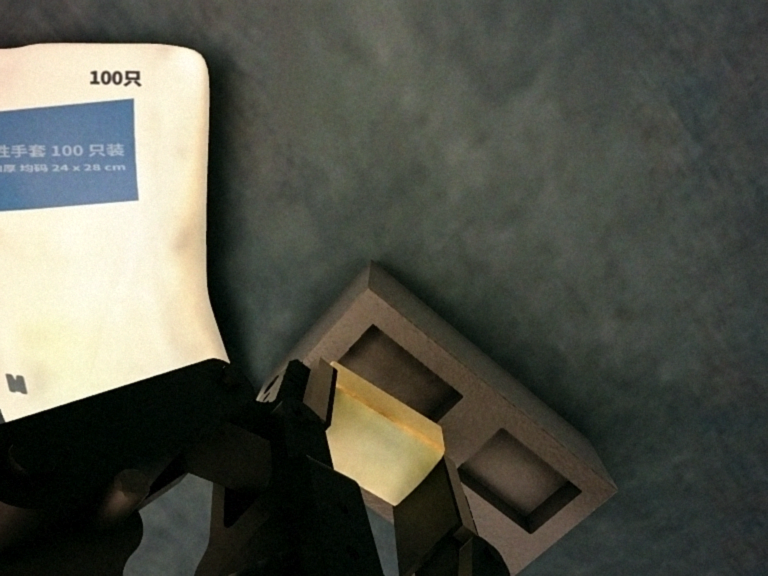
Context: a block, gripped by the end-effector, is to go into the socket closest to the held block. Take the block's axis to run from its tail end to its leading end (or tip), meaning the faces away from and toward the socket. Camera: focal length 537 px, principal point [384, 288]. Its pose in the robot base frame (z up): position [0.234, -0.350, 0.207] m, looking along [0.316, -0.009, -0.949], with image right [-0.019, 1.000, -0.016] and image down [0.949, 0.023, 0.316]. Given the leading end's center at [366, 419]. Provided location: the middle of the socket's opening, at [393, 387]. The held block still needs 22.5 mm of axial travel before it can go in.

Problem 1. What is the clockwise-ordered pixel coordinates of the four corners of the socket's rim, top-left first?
[372, 323], [464, 396], [413, 445], [322, 377]

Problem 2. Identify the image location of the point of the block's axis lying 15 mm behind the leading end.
[364, 447]

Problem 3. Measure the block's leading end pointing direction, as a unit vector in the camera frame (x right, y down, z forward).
[0.02, -0.30, 0.95]

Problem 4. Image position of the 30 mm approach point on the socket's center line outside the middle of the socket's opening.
[393, 434]

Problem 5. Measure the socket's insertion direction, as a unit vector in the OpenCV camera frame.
[0.02, -0.32, 0.95]

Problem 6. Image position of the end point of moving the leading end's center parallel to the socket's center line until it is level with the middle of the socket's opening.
[369, 385]

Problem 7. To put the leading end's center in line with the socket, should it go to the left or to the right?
right

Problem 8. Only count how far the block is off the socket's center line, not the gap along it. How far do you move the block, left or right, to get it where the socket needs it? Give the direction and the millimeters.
9 mm right

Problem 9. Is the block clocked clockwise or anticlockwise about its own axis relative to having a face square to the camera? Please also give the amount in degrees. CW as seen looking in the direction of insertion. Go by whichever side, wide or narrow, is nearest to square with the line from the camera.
clockwise, 29°

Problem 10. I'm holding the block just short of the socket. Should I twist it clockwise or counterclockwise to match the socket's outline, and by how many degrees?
Clockwise, 7 degrees.

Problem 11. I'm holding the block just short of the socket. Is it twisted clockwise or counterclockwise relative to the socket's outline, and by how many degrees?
Counterclockwise, 7 degrees.

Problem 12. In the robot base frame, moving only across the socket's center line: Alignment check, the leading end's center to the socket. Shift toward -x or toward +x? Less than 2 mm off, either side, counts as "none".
none

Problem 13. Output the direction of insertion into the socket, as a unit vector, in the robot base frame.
[0.00, 0.00, -1.00]

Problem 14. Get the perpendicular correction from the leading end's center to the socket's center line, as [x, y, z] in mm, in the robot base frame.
[0.3, 8.6, 0.0]

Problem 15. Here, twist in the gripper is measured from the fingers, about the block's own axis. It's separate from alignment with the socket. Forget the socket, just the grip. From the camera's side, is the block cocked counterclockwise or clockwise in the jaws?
counterclockwise

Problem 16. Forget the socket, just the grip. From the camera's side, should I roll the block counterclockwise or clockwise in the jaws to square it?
clockwise

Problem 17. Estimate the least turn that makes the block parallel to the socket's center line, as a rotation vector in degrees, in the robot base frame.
[0, 1, 0]

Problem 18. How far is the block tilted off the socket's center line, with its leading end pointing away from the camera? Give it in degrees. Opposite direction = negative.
+1

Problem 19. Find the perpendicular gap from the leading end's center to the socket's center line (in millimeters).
9 mm
